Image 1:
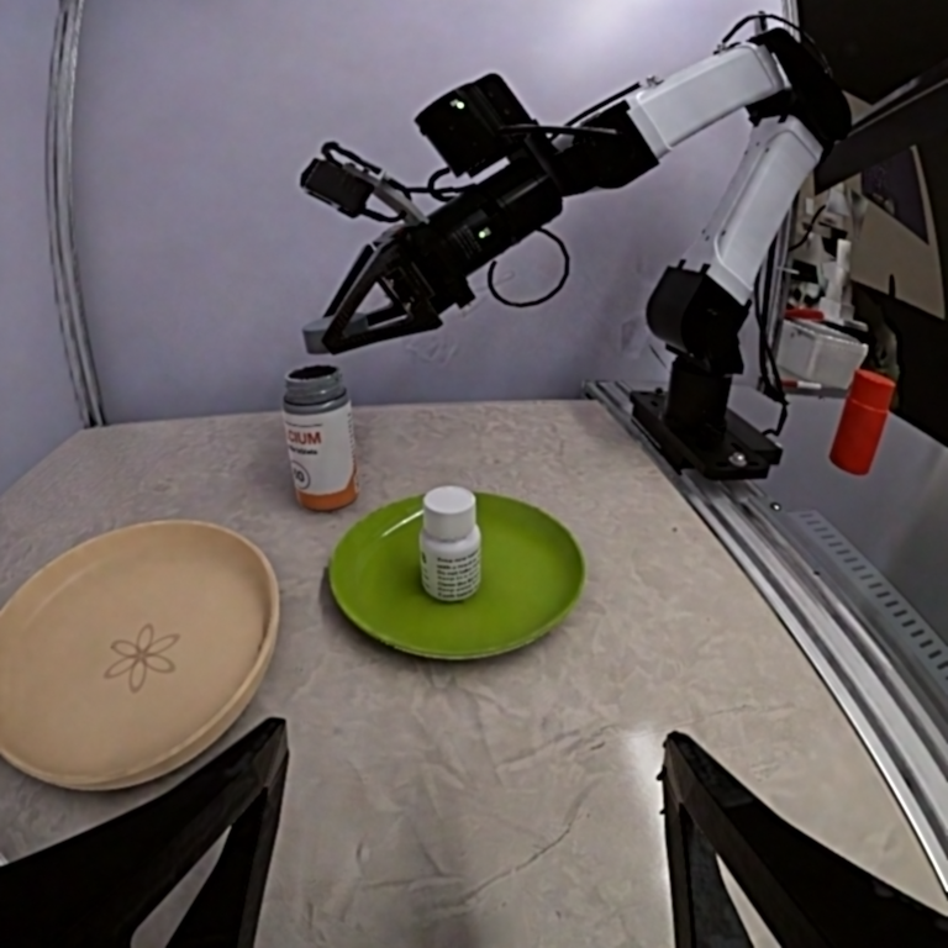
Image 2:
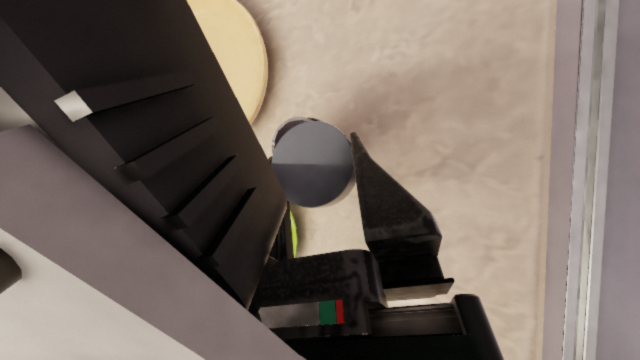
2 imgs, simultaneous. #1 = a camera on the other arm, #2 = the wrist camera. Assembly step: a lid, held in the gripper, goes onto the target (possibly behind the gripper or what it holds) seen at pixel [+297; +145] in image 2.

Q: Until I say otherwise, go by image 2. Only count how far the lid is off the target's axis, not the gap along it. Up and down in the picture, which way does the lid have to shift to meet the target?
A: Up
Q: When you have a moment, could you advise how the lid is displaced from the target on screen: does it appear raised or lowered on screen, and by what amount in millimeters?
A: Lowered, 10.3 mm
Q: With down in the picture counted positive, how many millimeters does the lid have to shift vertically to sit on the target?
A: -10.3 mm
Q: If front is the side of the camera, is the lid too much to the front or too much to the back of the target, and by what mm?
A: Too much to the front, 25.0 mm.
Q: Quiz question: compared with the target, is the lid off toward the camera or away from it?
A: Toward it
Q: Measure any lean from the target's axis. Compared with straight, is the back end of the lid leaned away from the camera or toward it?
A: Away from the camera
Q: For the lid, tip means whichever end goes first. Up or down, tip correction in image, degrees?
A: Up 5°
